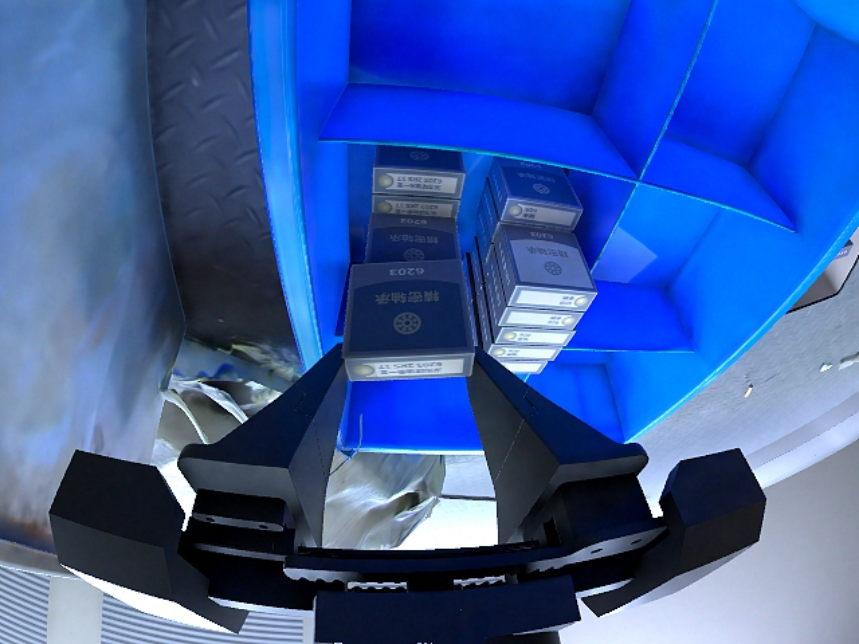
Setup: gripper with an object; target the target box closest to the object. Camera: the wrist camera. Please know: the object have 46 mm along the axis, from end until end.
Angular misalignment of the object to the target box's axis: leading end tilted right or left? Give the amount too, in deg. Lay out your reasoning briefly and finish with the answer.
Leading end at (407, 274)
30 mm back along its center line: (408, 332)
If it were straight, that would be at (407, 333)
The difference has a component of 0.7 px right
At about 2.7 px/mm, that's 0.7 / 2.7 = 0.3 mm
Its back end leans asin(0.3 / 30) = 1° that way, so its leading end points left
Answer: 1° left
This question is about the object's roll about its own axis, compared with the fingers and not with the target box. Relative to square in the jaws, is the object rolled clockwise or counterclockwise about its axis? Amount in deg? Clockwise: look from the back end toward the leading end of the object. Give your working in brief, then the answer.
Across its leading end, its midline runs from (354, 277) to (461, 272)
Square in the fingers, that would run from (353, 272) to (460, 277)
So it's rolled about 7° counterclockwise
Answer: 7° counterclockwise
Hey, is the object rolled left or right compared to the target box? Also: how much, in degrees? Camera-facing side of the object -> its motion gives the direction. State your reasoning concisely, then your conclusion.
Across its leading end, its midline runs from (354, 277) to (461, 272)
Matched to the target box, that would run from (353, 272) to (460, 277)
So it's rolled about 8° left
Answer: 8° left
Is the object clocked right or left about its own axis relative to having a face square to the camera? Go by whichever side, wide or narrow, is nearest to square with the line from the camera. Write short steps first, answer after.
Across its leading end, its midline runs from (354, 277) to (461, 272)
Square to the camera, that would run from (353, 275) to (461, 274)
So it's rolled about 3° left
Answer: Left
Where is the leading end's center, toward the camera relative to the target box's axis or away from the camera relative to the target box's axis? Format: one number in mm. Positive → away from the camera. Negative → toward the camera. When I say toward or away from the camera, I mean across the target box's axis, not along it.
-2.1
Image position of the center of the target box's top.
(415, 205)
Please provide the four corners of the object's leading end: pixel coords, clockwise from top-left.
(351, 263), (462, 258), (460, 285), (356, 290)
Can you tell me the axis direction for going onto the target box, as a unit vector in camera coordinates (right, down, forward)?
[-0.04, -0.80, 0.60]
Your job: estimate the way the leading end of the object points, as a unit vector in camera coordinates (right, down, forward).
[-0.05, -0.79, 0.61]
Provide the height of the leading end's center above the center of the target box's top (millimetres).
51.5
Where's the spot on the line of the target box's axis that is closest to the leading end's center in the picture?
(417, 277)
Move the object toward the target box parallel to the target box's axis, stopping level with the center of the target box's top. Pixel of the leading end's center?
(407, 202)
